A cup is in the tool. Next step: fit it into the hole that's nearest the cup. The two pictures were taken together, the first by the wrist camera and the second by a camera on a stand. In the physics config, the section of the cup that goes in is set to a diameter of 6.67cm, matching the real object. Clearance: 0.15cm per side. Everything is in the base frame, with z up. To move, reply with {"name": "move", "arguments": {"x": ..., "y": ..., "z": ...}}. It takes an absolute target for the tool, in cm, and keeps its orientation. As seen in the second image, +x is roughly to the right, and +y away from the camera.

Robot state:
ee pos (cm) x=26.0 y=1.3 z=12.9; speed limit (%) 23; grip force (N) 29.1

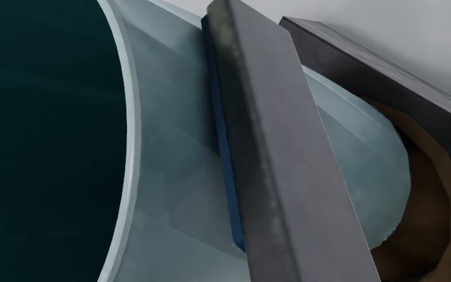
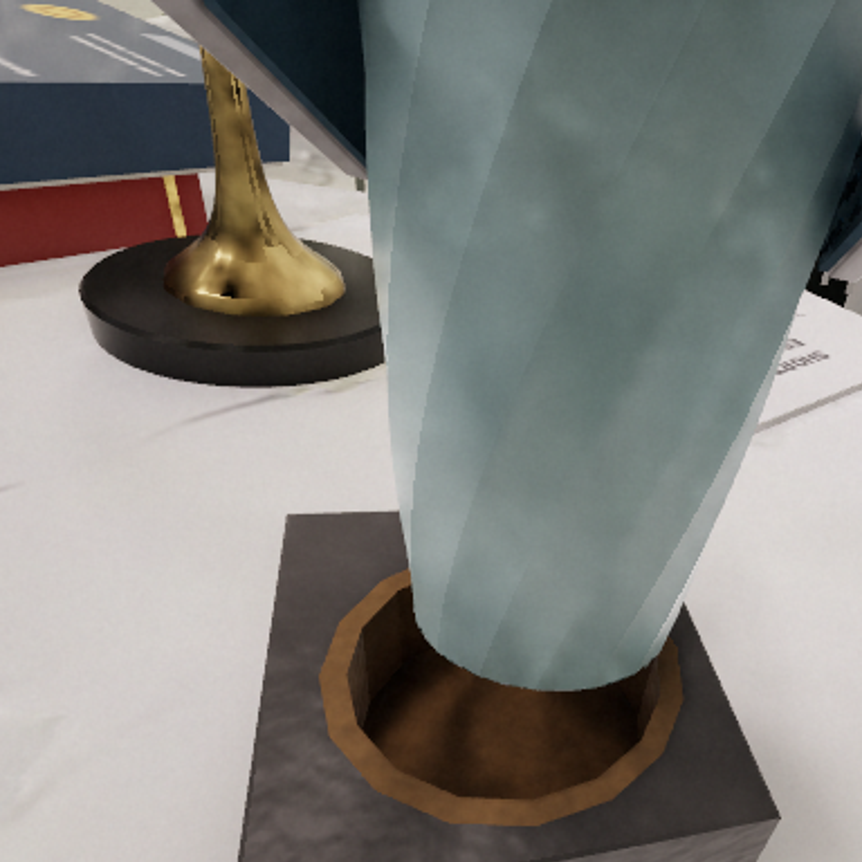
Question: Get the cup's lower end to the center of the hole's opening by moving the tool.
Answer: {"name": "move", "arguments": {"x": 25.3, "y": 0.3, "z": 12.2}}
